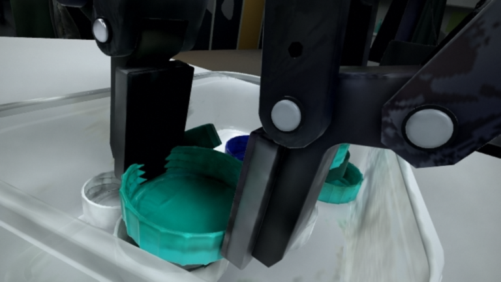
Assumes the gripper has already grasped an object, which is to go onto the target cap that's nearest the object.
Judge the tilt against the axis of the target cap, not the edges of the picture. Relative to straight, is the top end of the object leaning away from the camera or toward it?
It leans 5.7 degrees toward the camera.

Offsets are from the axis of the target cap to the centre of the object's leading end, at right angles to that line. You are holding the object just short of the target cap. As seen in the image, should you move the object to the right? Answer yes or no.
No

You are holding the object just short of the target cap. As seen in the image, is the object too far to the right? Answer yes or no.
Yes

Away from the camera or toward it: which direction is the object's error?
Toward the camera.

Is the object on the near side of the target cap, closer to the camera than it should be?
Yes

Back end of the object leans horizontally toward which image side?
Right

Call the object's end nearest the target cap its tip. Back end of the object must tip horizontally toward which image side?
Left

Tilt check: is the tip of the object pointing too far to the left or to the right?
left
